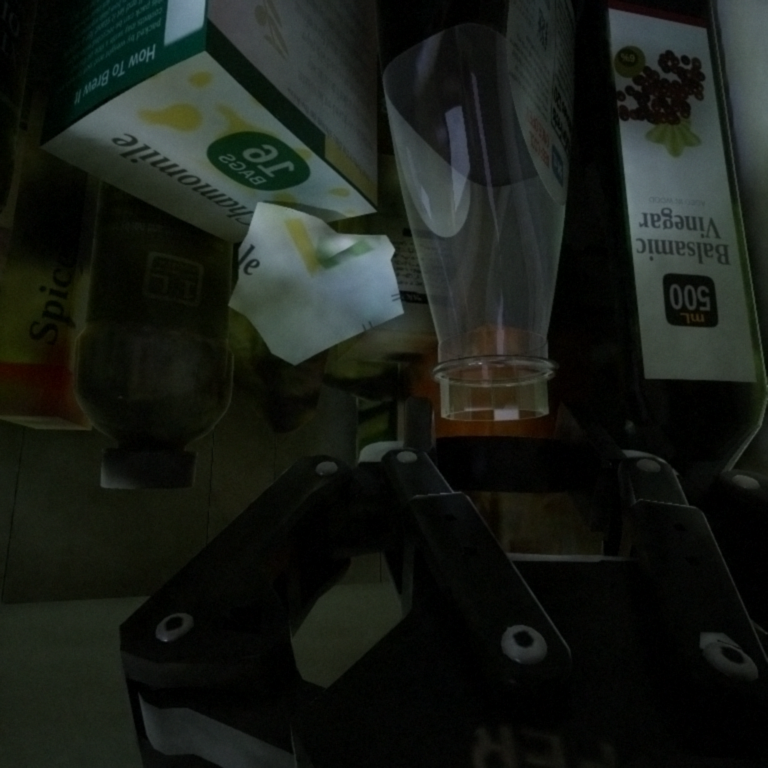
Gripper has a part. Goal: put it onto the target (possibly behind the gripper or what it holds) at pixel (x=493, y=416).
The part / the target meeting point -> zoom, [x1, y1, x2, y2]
[410, 350, 620, 560]
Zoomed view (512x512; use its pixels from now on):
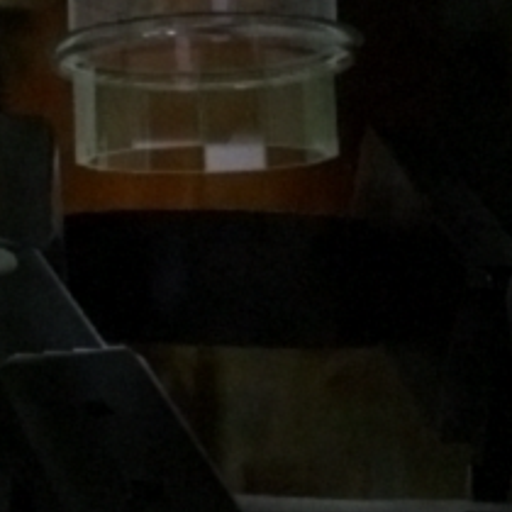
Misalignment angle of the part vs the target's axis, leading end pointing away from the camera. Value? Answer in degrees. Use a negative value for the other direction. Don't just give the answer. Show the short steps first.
If it were straight, the part would be seen about 86° from end-on
It's seen about 87° from end-on
Its back end leans 87 - 86 = 1° farther from the camera, so its leading end points closer to the camera
Final answer: -1
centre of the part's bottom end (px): (208, 218)
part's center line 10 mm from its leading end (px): (210, 299)
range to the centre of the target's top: 17.2 cm
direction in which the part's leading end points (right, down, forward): [0.02, -0.99, 0.16]
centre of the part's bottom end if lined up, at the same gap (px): (205, 222)
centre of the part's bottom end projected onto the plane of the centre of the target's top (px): (207, 155)
